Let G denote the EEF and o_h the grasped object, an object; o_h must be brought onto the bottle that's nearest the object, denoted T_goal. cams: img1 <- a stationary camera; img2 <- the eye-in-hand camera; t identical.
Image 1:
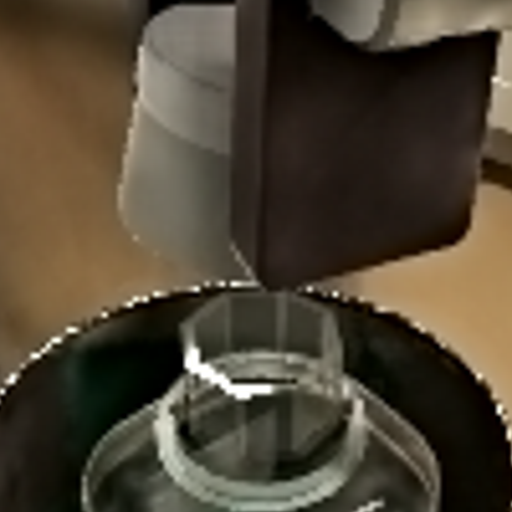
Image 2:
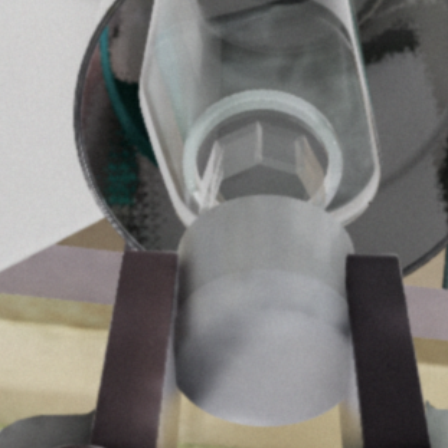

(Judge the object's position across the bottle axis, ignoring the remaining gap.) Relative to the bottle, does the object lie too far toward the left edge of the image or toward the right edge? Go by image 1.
It lies too far toward the left edge.
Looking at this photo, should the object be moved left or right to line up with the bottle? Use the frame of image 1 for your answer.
It should be moved right.
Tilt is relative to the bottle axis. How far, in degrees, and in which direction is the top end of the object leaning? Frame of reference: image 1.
11° to the right
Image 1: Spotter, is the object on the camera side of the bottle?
Yes
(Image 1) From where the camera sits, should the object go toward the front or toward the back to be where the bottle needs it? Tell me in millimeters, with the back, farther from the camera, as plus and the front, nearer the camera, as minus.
+1 mm
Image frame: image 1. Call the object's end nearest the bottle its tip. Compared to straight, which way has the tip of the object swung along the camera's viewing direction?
Toward the camera
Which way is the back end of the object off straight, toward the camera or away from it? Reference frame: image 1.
Away from the camera, by 5°.
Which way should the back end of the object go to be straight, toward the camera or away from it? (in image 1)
Toward the camera, by 5°.
